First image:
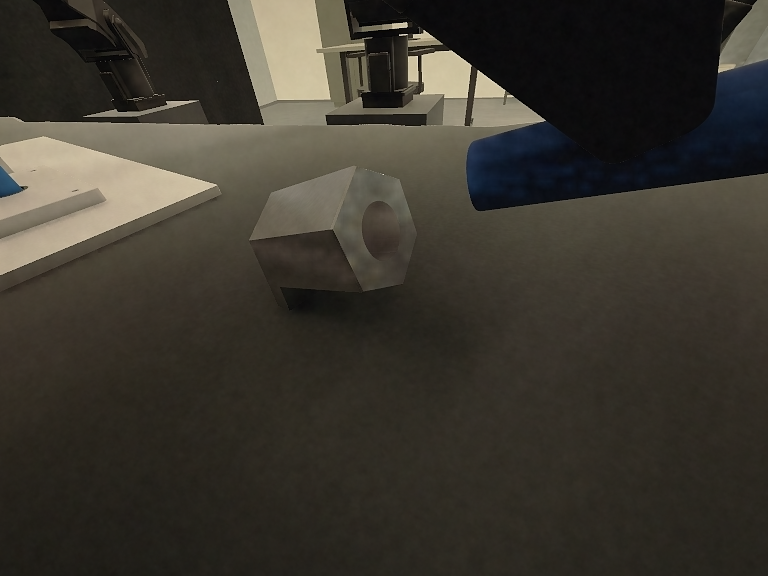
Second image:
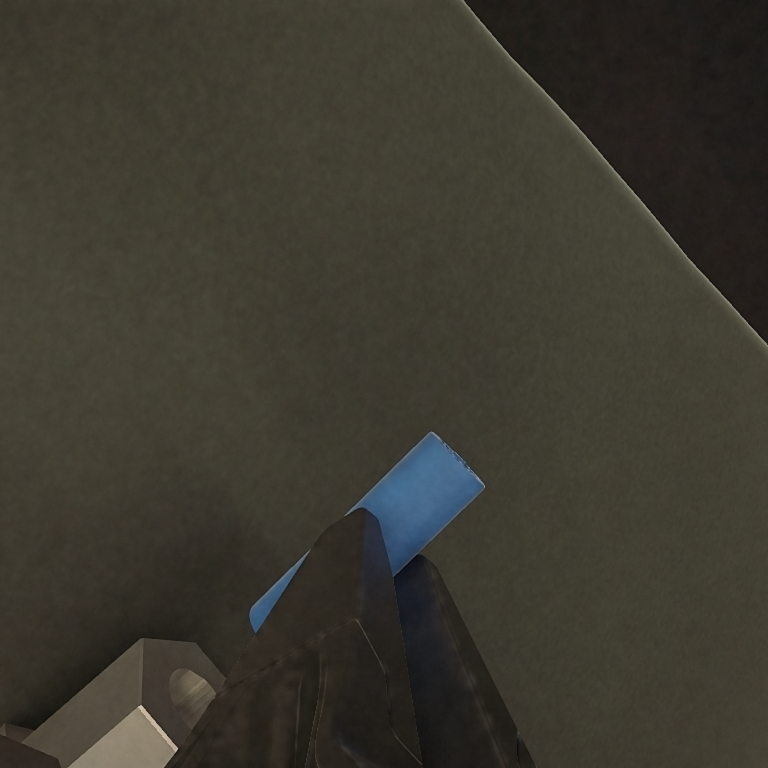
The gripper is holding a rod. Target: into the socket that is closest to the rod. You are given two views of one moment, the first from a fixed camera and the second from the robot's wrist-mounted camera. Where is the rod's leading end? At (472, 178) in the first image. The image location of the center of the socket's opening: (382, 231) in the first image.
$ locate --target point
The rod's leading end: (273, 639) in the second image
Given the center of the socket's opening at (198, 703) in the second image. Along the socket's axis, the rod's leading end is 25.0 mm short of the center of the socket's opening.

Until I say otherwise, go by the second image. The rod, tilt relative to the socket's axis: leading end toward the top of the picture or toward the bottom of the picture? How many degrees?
4° down
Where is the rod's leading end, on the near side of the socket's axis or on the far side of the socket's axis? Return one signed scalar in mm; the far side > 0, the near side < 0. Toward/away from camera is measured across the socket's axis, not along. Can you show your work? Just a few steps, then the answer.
The second image: leading end at (273, 639), socket at (198, 703)
The first image: leading end at (472, 178), socket at (382, 231)
Let g be the gap along the axis, d the offset away from the second image's camera, and s the offset downward in the second image
s ≈ 0.0 mm
In the second image it looks 17.1 mm out along the axis: 0.87 g + 0.49 d = 17.1
In the first image it looks -9.3 mm across the axis (down is positive): 0.97 d - 0.24 s = -9.3
Solving: g = 25.1 mm, d = -9.6 mm
So: -9.6
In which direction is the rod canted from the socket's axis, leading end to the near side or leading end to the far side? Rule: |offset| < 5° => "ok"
ok
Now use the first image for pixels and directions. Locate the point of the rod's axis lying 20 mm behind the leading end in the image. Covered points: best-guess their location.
(583, 156)
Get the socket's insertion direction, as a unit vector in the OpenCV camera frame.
[-0.78, -0.04, 0.63]
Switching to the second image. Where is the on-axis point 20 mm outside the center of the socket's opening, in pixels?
(269, 642)
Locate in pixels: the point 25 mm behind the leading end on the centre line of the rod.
(364, 550)
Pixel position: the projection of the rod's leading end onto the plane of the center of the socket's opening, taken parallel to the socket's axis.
(178, 720)
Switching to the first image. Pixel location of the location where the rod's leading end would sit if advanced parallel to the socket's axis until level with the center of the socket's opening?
(383, 196)
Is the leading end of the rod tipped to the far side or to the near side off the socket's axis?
near side
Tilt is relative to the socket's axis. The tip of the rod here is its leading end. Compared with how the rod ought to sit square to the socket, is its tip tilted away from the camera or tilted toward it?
Toward it
